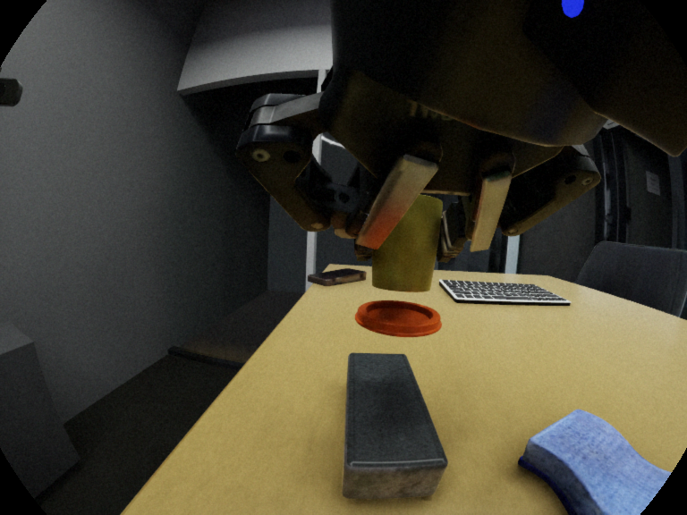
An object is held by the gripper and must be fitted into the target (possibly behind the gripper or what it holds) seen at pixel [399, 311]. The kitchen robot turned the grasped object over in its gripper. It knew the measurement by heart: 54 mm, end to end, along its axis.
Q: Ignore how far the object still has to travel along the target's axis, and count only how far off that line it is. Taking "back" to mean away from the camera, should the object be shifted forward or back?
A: forward

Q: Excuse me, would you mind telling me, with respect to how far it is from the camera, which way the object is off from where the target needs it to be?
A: Too far from the camera

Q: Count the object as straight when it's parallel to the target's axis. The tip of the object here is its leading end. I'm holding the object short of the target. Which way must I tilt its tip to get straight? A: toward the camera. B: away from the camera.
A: B
